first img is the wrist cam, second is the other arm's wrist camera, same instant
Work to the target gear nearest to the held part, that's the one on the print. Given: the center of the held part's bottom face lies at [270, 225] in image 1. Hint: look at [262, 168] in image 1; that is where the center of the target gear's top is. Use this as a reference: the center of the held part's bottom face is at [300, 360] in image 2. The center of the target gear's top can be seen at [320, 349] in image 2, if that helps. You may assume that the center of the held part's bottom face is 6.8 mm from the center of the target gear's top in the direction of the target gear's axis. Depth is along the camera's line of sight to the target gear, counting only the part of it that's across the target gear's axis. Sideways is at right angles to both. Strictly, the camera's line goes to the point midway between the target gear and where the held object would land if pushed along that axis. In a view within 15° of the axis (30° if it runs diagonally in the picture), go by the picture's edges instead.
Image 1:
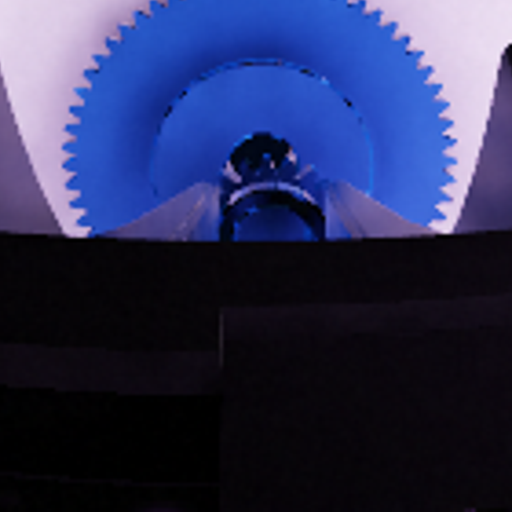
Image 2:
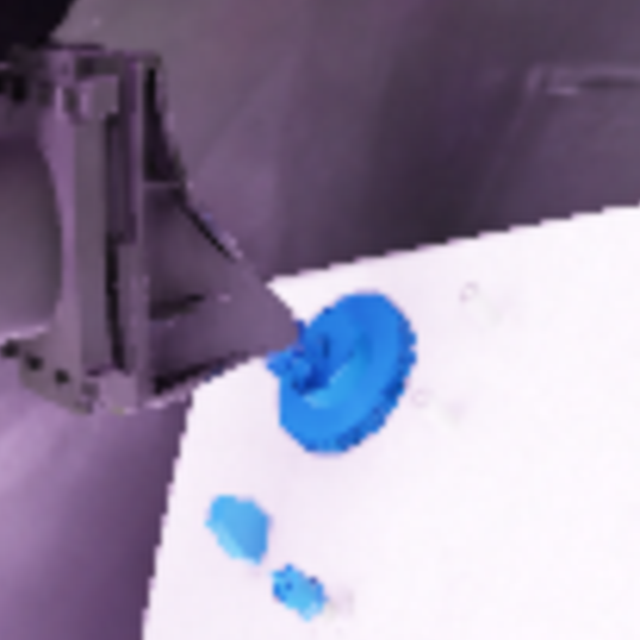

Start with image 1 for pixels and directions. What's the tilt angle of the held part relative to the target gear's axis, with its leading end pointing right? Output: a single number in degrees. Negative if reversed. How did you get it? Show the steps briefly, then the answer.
Leading end at [270, 225]
10 mm back along its center line: [271, 234]
If it were straight, that would be at [272, 237]
The difference has a component of 1.3 px left
At about 7.46 px/mm, that's 1.3 / 7.46 = 0.2 mm
Its rear end leans asin(0.2 / 10) = 1° that way, so its leading end points right
Final answer: 1

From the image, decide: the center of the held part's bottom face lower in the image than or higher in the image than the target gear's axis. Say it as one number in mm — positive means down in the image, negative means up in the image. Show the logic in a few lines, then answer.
Leading end at [270, 225], target gear at [262, 168]
Gap along the axis ≈ 6.8 mm
Pushed straight on, it lands at [268, 218]
Its miss has a component of 50.5 px down in the image
Scale that way ≈ 6.33 px/mm
Offset = 50.5 / 6.33 = 8.0 mm
Final answer: 8.0

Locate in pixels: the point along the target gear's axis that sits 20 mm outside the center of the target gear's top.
[266, 185]

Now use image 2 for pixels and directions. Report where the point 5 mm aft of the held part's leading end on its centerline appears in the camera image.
[292, 352]

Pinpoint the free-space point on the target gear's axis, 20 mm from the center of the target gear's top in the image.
[288, 319]

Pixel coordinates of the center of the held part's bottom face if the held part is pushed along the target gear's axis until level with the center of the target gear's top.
[311, 370]
